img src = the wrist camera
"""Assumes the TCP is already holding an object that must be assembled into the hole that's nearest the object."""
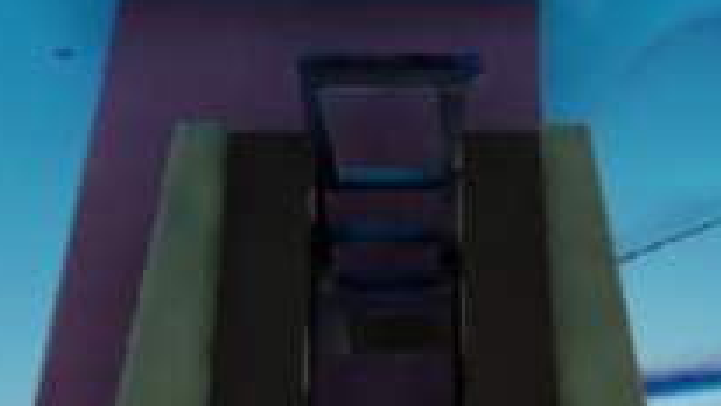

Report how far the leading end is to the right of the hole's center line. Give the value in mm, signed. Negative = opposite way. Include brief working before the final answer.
Leading end at [388, 283], hole at [425, 333]
Gap along the axis ≈ 2.1 mm
Pushed straight in, it lands at [389, 293]
Its miss has a component of 33.0 px to the left
Scale that way ≈ 9.51 px/mm
Offset = 33.0 / 9.51 = 3.5 mm
So: -3.5

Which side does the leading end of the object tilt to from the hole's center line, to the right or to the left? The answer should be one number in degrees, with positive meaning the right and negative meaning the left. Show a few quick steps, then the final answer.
Leading end at [388, 283]
30 mm back along its center line: [378, 114]
If it were straight, that would be at [373, 117]
The difference has a component of 5.9 px to the right
At about 11.31 px/mm, that's 5.9 / 11.31 = 0.5 mm
Its back end leans asin(0.5 / 30) = 1° that way, so its leading end points to the left
So: -1

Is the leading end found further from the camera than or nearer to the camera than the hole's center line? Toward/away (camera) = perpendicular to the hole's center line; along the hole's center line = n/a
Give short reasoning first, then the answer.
Leading end at [388, 283], hole at [425, 333]
Gap along the axis ≈ 2.1 mm
Pushed straight in, it lands at [389, 293]
Its miss has a component of 42.7 px further from the camera
Scale that way ≈ 8.44 px/mm
Offset = 42.7 / 8.44 = 5.1 mm
So: further

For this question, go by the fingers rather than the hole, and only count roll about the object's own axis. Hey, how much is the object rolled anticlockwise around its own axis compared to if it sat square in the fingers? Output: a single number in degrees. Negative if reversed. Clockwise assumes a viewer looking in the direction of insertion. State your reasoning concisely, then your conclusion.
Across its leading end, its midline runs from [322, 284] to [453, 283]
Square in the fingers, that would run from [322, 285] to [453, 282]
So it's rolled about 1° clockwise
So: -1

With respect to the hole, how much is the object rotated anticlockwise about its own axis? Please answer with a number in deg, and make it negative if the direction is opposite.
1
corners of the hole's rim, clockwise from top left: [344, 314], [506, 314], [506, 352], [341, 352]
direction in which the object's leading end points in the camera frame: [-0.05, 0.62, 0.78]
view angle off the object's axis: 30°
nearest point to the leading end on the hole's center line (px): [424, 324]
